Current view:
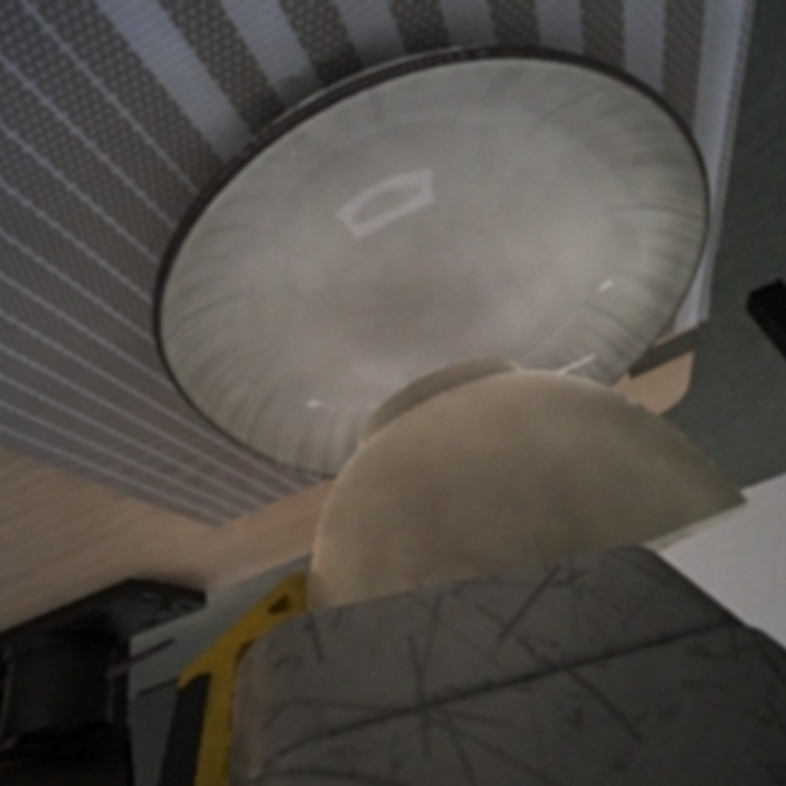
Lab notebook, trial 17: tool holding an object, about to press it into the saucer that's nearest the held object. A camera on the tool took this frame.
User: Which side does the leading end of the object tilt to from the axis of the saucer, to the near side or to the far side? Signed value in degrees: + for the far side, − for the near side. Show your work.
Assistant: If it were straight, the object would be seen about 58° from end-on
It's seen about 66° from end-on
Its tail end leans 66 - 58 = 8° to the far side, so its leading end points to the near side
=> -8

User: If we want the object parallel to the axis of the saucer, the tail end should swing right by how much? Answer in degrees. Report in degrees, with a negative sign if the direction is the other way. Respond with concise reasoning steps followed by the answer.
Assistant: Leading end at (441, 409)
50 mm back along its center line: (511, 551)
If it were straight, that would be at (489, 554)
The difference has a component of 21.5 px right
At about 3.56 px/mm, that's 21.5 / 3.56 = 6.0 mm
Its tail end leans asin(6.0 / 50) = 7° that way, so its leading end points left
=> -7
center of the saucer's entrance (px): (448, 344)
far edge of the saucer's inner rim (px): (482, 452)
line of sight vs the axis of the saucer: 51 degrees
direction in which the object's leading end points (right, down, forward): [-0.39, -0.83, 0.40]
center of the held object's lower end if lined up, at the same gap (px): (468, 397)
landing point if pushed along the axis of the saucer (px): (423, 355)
